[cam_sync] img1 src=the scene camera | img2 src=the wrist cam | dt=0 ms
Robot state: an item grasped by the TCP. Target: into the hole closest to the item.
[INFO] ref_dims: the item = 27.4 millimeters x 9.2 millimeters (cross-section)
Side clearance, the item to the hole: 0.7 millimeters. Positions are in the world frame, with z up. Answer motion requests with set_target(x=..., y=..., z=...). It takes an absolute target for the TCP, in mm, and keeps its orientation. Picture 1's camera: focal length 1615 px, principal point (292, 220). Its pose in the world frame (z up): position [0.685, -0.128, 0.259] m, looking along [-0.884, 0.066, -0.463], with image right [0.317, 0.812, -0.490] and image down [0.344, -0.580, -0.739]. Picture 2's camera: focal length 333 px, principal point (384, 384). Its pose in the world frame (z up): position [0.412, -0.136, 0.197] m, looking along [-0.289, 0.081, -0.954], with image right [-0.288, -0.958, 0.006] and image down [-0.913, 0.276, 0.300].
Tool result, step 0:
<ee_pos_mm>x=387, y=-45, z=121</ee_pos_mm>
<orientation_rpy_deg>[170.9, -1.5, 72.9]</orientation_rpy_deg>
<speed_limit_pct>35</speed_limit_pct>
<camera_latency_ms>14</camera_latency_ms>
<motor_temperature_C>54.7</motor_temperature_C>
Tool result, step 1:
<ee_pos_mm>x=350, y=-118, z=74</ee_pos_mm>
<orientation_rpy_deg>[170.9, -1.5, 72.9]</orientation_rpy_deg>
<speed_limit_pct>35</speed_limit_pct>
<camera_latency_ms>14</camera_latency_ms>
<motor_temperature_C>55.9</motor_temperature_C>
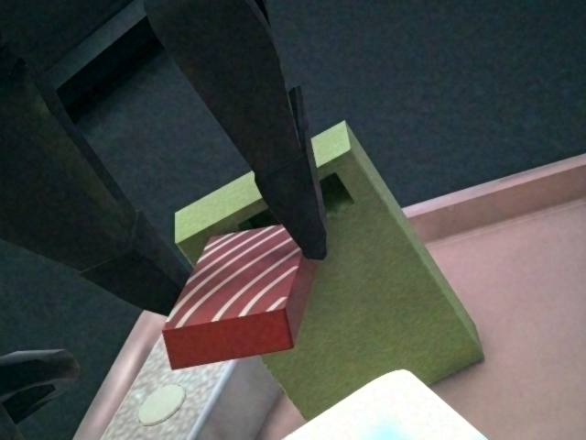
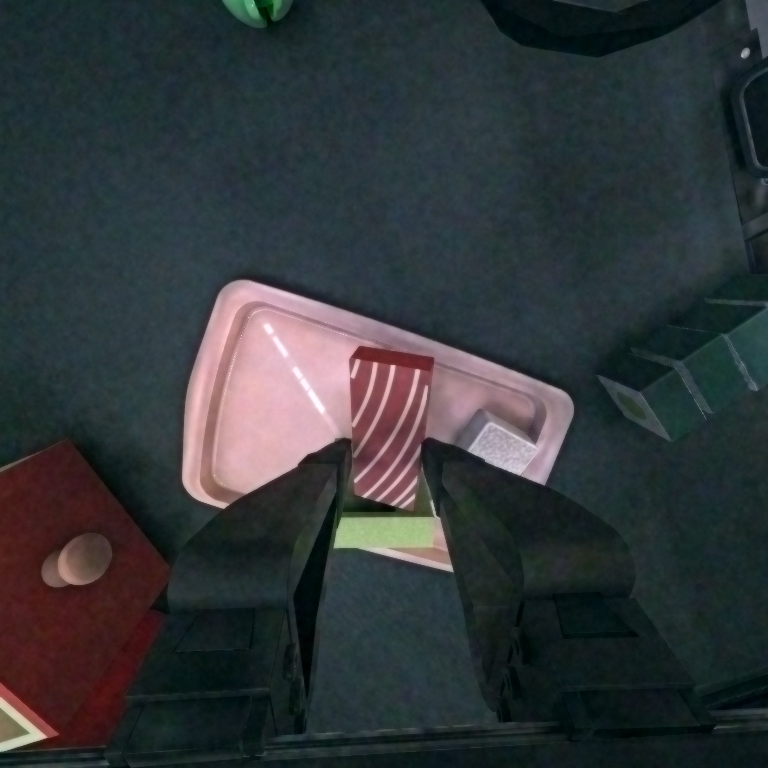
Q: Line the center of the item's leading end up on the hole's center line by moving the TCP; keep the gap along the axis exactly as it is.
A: set_target(x=353, y=-108, z=76)
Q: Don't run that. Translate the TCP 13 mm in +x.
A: set_target(x=363, y=-118, z=74)
